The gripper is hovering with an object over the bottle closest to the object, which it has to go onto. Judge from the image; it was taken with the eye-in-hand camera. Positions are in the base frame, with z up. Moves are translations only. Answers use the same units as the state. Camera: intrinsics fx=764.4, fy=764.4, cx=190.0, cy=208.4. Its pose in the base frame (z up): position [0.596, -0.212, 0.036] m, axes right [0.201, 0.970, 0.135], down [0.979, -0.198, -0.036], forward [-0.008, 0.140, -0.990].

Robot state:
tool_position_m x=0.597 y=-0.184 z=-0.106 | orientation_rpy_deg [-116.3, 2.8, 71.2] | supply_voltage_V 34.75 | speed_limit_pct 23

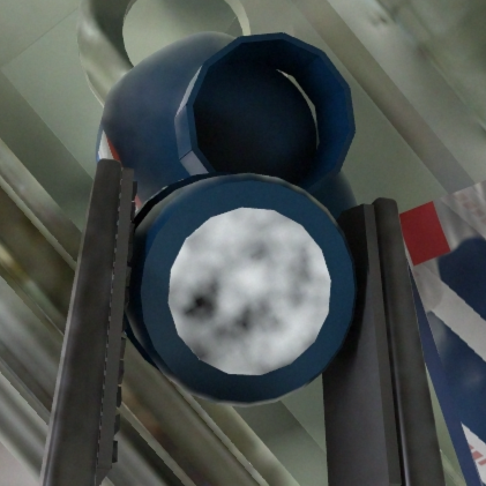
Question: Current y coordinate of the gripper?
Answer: -0.184 m

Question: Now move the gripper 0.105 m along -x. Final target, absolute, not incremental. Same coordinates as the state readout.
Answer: x=0.492 y=-0.184 z=-0.106

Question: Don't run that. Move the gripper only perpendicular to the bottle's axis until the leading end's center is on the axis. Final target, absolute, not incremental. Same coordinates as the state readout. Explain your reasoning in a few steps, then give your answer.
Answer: Now at x=0.597 y=-0.184 z=-0.106
Move by x=-0.030 y=0.019 z=0.000
x: 0.597 - 0.030 = 0.567
y: -0.184 + 0.019 = -0.165
z: -0.106 + 0.000 = -0.106
Answer: x=0.567 y=-0.165 z=-0.106
